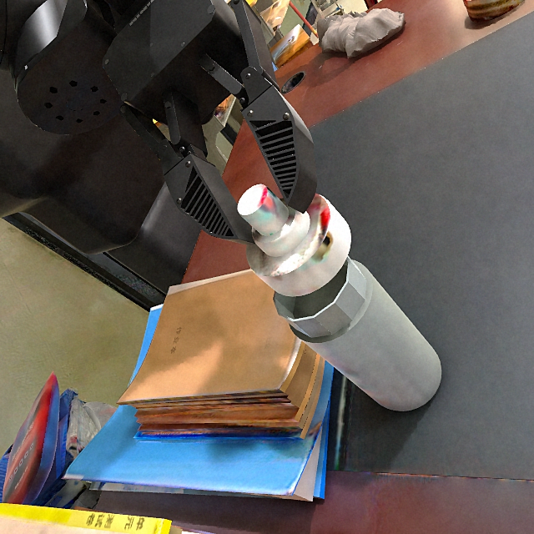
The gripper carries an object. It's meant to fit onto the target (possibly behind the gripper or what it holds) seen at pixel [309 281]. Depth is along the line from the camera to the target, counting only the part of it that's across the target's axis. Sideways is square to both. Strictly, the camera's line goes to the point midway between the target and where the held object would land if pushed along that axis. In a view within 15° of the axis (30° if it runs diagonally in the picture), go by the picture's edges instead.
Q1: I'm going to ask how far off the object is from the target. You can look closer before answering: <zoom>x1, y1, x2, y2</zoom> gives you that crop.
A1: <zoom>190, 140, 410, 360</zoom>
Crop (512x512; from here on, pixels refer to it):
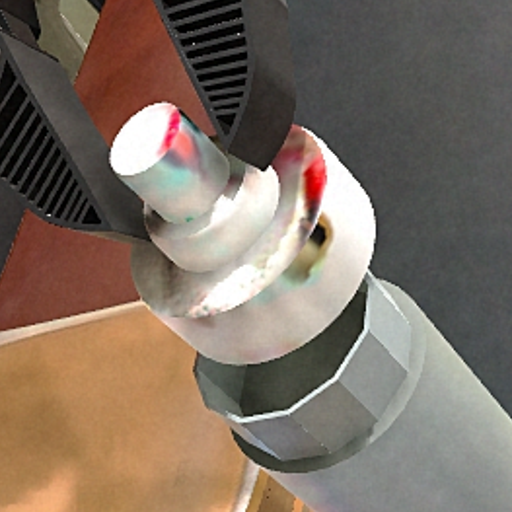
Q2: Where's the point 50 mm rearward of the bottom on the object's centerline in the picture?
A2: x=157, y=151
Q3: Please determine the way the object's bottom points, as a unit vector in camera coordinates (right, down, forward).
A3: [0.58, 0.48, 0.66]
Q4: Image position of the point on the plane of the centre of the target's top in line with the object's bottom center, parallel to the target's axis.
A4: x=282, y=275
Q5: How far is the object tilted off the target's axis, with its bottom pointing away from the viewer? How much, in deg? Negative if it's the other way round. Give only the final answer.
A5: 7
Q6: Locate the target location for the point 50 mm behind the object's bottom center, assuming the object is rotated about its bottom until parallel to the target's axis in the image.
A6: x=152, y=137
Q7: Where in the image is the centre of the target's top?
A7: x=279, y=328
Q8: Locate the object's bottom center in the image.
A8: x=268, y=260
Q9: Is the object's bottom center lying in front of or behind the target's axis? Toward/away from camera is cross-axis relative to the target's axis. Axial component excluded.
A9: behind
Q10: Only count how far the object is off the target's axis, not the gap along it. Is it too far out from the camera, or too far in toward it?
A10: Too far out from the camera, 14.9 mm.
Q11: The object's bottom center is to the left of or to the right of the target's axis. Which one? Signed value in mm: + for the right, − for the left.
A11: 10.5
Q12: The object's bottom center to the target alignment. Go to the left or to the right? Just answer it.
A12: left
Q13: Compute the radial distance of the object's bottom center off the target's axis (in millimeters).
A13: 18.3 mm
